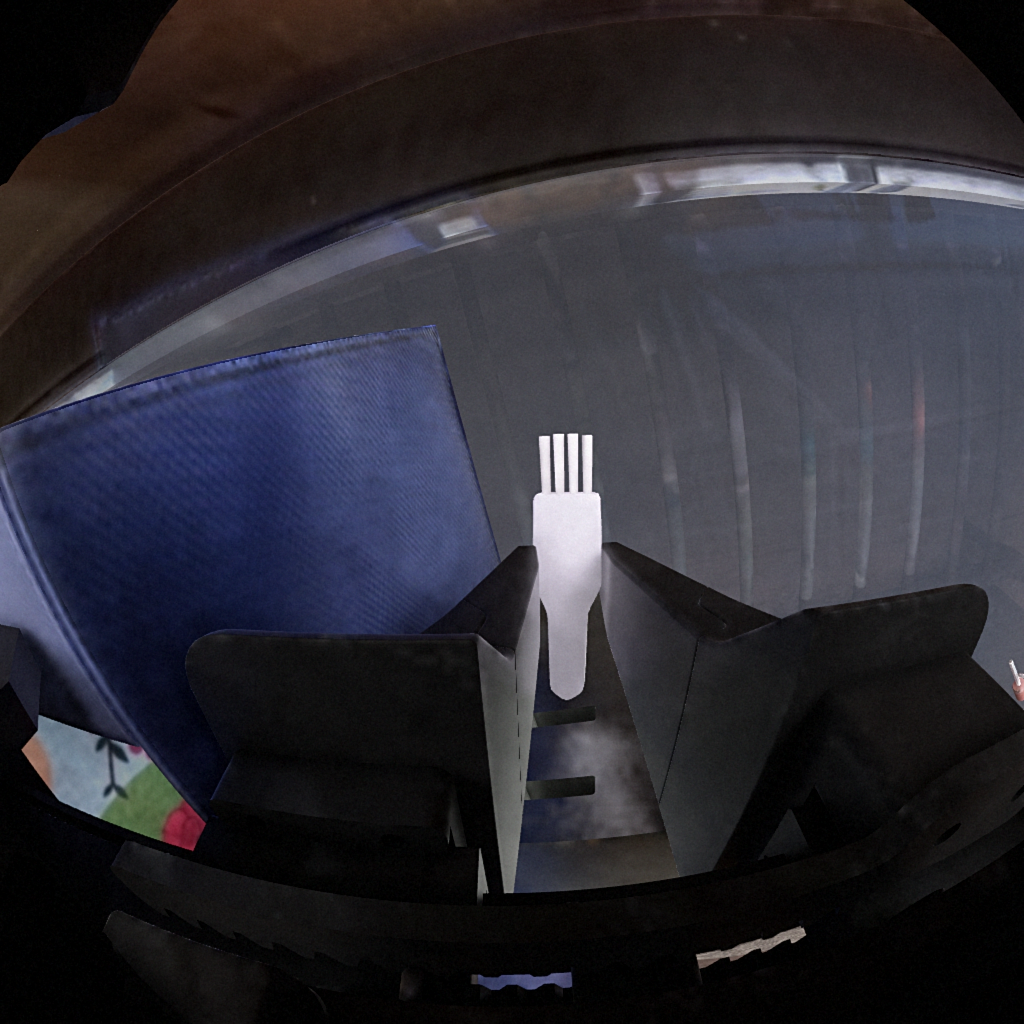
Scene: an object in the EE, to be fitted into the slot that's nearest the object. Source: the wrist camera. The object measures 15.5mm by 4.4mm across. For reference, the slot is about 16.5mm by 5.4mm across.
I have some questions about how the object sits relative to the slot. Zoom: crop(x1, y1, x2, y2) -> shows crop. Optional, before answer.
crop(400, 520, 710, 830)
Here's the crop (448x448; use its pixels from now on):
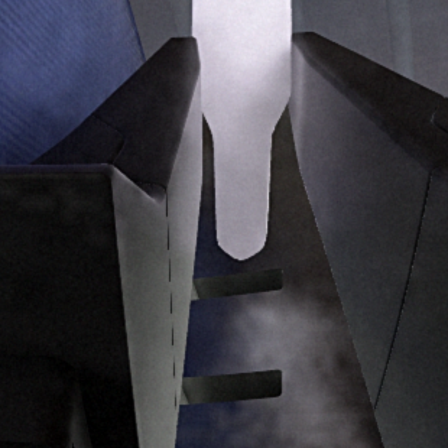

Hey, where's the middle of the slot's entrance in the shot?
(235, 284)

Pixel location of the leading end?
(241, 255)

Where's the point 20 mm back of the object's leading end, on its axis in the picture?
(242, 146)

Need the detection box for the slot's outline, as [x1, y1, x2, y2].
[188, 267, 282, 300]

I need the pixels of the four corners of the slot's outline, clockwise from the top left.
(191, 279), (282, 267), (282, 289), (188, 300)

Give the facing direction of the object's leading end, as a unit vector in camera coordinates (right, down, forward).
[0.03, 0.99, 0.14]

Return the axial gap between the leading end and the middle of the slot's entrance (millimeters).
7

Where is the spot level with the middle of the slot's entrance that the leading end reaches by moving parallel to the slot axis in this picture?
(249, 282)

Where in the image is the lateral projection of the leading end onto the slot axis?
(227, 257)

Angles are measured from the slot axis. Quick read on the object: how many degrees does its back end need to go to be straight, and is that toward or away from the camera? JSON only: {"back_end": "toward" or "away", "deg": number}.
{"back_end": "toward", "deg": 11.0}

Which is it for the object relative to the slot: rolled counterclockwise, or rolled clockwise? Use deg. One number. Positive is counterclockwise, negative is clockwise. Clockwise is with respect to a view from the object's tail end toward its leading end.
-2.2

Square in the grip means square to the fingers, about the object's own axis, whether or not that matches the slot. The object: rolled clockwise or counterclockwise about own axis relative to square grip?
Clockwise

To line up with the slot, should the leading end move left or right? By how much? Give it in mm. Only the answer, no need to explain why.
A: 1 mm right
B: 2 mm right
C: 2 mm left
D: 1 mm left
C

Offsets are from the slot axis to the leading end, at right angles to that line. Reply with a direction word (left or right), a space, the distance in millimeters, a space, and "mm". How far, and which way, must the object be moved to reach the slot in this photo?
left 2 mm

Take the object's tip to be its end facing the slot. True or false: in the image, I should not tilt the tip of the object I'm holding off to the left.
True
